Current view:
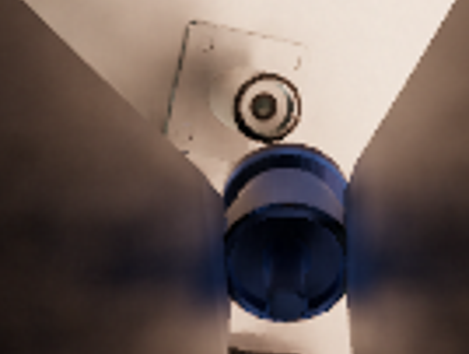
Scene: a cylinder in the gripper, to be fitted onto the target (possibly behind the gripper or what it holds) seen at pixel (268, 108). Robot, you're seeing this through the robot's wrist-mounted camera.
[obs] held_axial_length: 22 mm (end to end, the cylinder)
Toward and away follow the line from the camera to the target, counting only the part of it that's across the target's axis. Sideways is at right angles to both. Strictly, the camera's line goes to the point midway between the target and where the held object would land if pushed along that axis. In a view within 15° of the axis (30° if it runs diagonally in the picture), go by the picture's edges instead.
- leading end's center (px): [285, 200]
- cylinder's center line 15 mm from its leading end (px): [286, 265]
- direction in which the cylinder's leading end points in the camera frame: [0.04, -0.21, 0.98]
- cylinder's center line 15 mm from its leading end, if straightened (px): [330, 232]
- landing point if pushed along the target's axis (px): [273, 191]
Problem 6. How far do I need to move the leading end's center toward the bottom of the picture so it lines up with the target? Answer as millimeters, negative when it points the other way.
-8
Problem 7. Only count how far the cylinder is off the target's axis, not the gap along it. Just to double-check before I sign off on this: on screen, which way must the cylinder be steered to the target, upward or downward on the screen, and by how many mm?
Upward, 8 mm
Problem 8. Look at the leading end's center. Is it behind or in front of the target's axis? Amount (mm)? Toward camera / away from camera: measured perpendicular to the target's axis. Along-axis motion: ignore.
behind, 6 mm
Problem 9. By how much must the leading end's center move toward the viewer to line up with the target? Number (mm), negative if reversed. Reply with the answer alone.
+6
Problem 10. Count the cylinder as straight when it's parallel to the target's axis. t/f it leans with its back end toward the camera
true
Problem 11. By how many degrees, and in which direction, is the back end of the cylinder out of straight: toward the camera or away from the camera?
8°, toward the camera
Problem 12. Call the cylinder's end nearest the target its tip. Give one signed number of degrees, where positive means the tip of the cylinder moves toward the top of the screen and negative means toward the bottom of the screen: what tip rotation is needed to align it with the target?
-19
